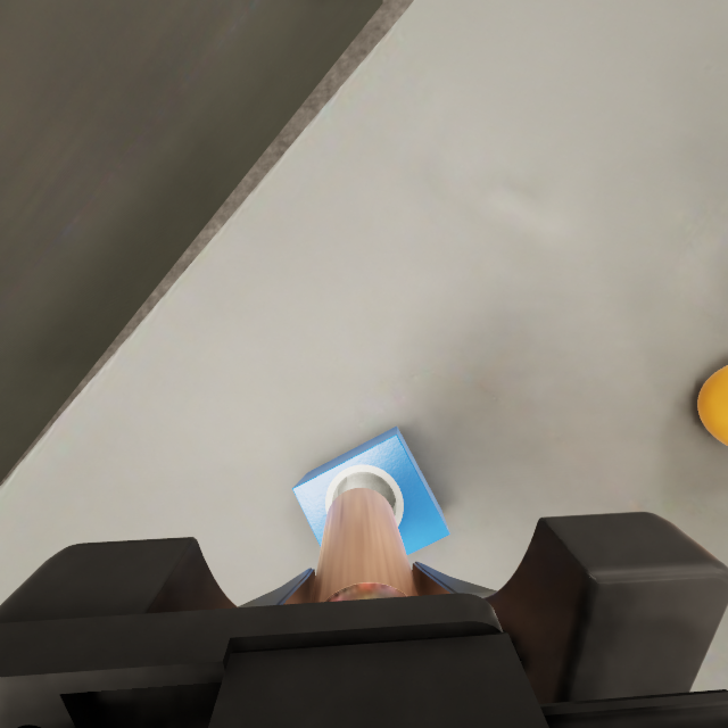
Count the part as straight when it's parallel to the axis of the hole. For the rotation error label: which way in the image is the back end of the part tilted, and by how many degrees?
Right, 8°

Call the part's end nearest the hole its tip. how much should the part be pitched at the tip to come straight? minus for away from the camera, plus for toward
+2°

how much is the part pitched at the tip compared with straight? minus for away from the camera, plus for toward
-2°

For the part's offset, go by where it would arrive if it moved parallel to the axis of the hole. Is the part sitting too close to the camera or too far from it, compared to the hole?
Too far

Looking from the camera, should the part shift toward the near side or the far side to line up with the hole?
Near side
